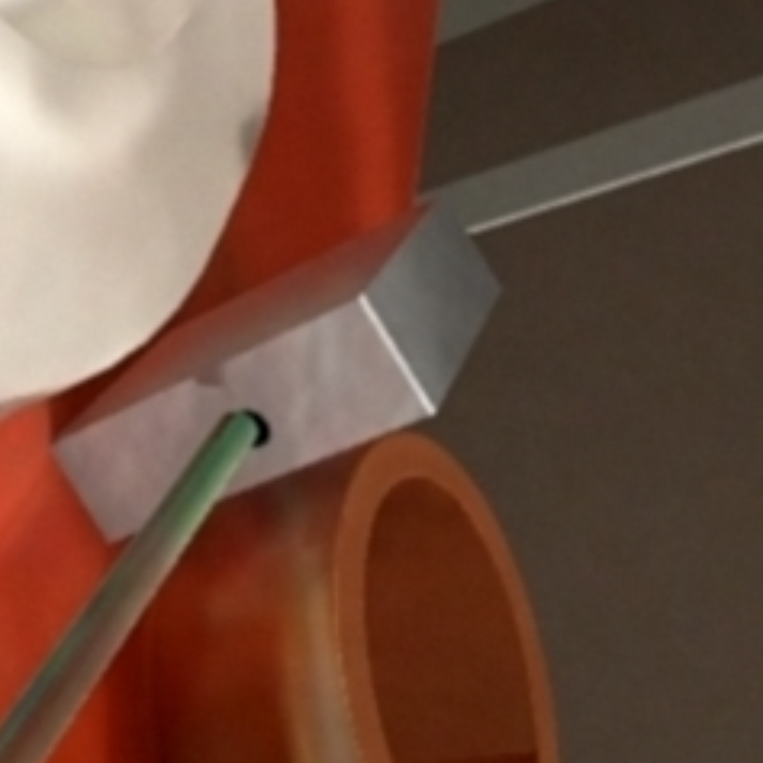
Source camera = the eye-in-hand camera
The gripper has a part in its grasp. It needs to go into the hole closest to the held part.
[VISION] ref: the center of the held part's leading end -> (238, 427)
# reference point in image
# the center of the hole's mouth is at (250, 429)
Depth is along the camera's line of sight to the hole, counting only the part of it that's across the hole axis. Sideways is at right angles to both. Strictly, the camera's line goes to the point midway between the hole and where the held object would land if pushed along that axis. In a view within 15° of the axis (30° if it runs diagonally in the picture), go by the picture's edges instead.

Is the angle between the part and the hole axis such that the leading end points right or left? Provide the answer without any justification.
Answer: Left

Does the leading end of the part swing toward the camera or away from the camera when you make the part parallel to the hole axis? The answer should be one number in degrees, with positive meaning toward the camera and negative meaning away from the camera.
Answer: -1.2

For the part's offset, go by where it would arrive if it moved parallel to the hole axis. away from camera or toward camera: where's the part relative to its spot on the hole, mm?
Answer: toward camera, 4.0 mm

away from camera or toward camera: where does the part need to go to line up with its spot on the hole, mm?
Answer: away from camera, 4.0 mm
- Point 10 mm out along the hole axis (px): (228, 456)
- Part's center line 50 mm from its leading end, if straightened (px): (95, 600)
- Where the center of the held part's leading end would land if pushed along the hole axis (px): (253, 407)
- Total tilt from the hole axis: 3.4°
